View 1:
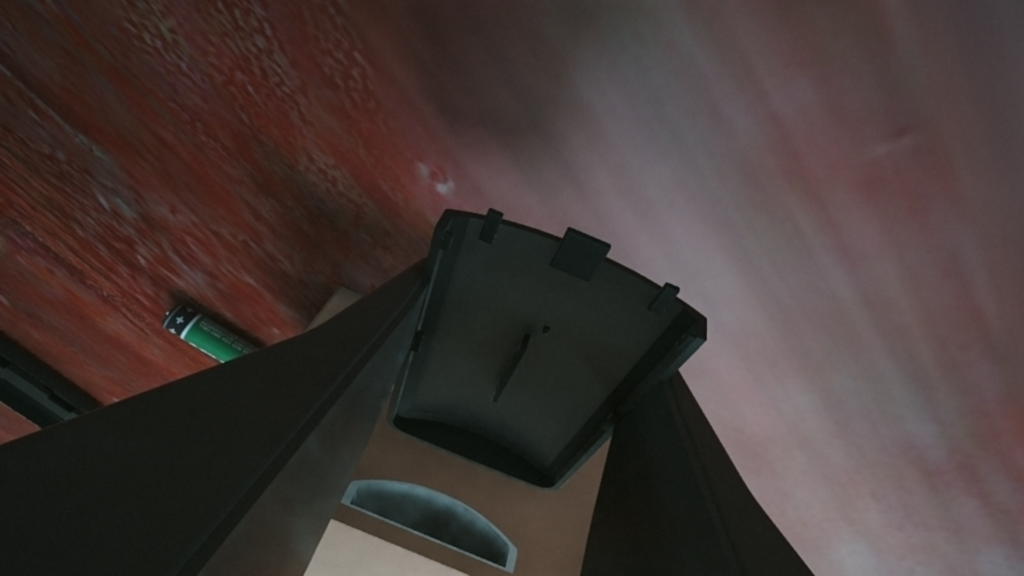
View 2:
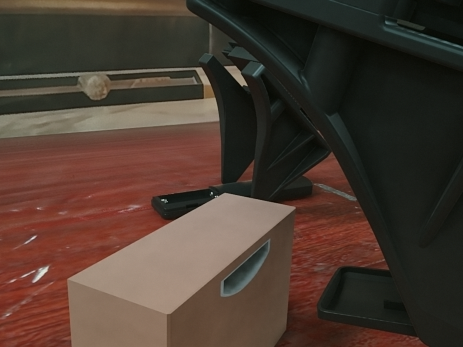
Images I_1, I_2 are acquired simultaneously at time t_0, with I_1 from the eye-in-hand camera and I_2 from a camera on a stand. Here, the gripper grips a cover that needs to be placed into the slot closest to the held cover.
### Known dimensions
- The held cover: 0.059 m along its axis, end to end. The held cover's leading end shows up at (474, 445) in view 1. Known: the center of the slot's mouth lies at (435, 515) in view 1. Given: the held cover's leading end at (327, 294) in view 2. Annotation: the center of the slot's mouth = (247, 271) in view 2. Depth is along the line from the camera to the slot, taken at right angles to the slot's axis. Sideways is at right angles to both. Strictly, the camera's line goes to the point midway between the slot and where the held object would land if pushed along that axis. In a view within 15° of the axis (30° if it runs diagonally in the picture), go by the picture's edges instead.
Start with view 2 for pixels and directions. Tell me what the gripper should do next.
Tilt the cover's back end 7° down in the image and 2° farther from the camera, pivoting on its leading end. Then push it straight in.
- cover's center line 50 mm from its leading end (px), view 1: (560, 293)
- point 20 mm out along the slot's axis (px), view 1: (459, 475)
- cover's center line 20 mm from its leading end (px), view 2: (386, 303)
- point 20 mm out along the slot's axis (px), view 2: (296, 285)
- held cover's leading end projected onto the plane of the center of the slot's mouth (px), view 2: (247, 272)
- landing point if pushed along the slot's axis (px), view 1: (435, 512)
